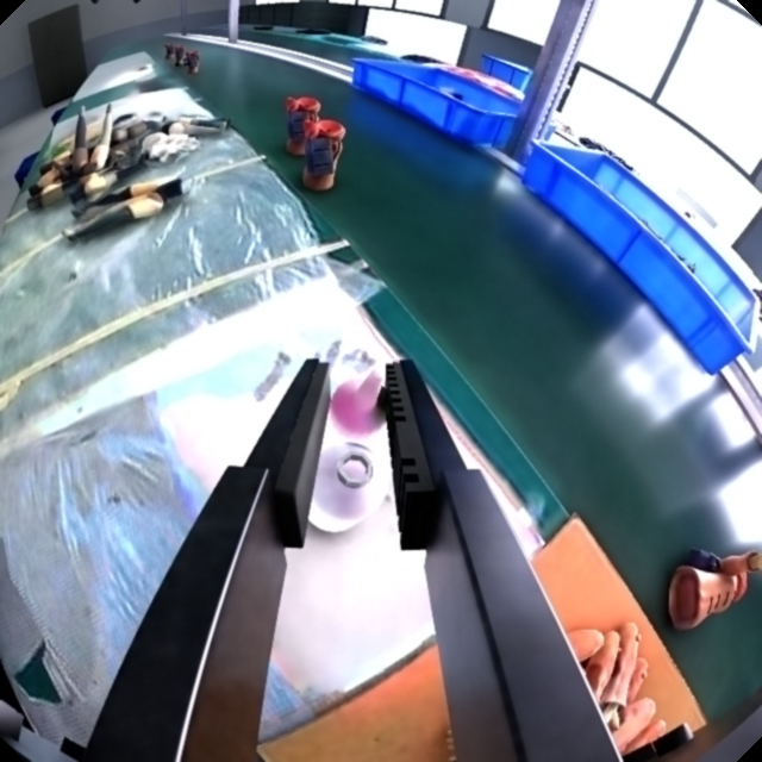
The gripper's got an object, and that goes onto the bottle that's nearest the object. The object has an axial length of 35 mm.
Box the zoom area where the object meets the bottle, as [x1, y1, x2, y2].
[240, 270, 480, 510]
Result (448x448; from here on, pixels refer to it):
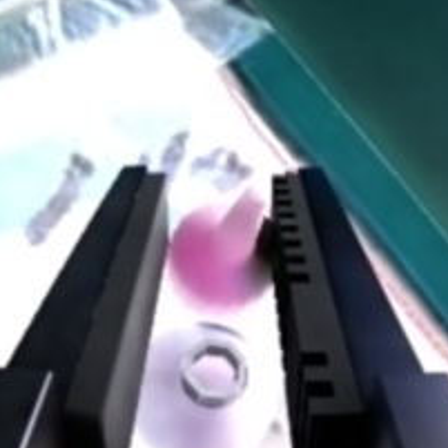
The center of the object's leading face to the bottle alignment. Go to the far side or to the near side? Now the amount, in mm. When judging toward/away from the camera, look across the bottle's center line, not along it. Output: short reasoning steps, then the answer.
Lower end at [217, 267], bottle at [215, 368]
Gap along the axis ≈ 32.7 mm
Pushed straight on, it lands at [200, 339]
Its miss has a component of 23.9 px to the far side
Scale that way ≈ 4.73 px/mm
Offset = 23.9 / 4.73 = 5.1 mm
Answer: near side, 5.1 mm
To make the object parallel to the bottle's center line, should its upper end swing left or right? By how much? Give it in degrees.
left, 4°
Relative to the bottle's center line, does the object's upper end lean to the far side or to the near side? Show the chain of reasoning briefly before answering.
Lower end at [217, 267]
30 mm back along its center line: [247, 205]
If it were straight, that would be at [243, 155]
The difference has a component of 43.1 px to the near side
At about 7.13 px/mm, that's 43.1 / 7.13 = 6.0 mm
Its upper end leans asin(6.0 / 30) = 12° that way, so its lower end points to the far side
Answer: near side
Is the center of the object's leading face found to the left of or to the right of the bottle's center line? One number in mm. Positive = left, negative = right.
4.3
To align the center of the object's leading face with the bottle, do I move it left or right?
right
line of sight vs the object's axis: 15°
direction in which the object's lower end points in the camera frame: [-0.18, 0.32, 0.93]
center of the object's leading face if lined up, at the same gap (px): [236, 303]
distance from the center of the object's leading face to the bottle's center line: 6.6 mm
